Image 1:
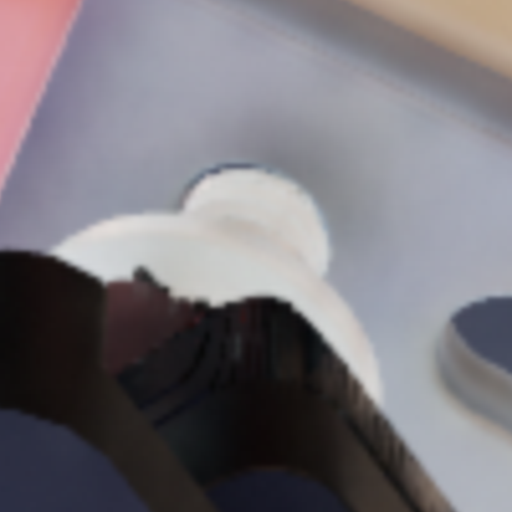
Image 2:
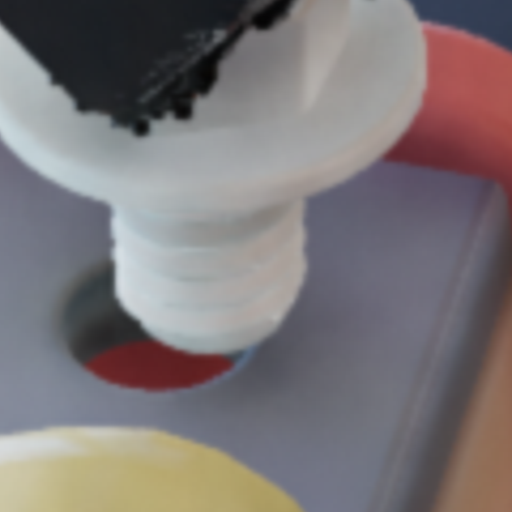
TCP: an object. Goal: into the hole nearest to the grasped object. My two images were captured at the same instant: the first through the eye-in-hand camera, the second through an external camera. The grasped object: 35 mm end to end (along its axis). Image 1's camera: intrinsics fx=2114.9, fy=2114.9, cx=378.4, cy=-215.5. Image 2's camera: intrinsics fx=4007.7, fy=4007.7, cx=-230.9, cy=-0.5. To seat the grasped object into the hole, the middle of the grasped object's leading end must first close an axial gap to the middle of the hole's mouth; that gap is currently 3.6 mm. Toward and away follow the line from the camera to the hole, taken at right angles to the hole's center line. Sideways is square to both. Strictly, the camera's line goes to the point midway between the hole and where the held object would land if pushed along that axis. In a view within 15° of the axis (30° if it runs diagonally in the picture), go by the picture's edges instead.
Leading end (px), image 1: (256, 219)
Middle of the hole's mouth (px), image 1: (247, 231)
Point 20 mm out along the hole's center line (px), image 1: (195, 355)
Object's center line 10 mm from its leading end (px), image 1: (229, 280)
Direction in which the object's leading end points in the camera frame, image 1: [0.20, -0.39, 0.90]
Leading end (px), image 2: (211, 299)
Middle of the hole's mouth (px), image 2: (158, 322)
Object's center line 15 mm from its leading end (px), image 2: (206, 154)
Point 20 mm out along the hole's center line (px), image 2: (151, 132)
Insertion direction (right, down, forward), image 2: [0.08, 0.79, 0.60]
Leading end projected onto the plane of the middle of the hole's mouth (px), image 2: (212, 333)
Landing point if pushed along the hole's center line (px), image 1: (265, 199)
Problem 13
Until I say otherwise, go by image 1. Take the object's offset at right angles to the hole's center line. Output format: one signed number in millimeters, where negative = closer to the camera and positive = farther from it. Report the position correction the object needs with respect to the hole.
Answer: 4.6
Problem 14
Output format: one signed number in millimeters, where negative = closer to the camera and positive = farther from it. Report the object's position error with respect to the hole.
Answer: -4.6
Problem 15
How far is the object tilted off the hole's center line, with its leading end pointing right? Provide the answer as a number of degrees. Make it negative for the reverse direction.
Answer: 1
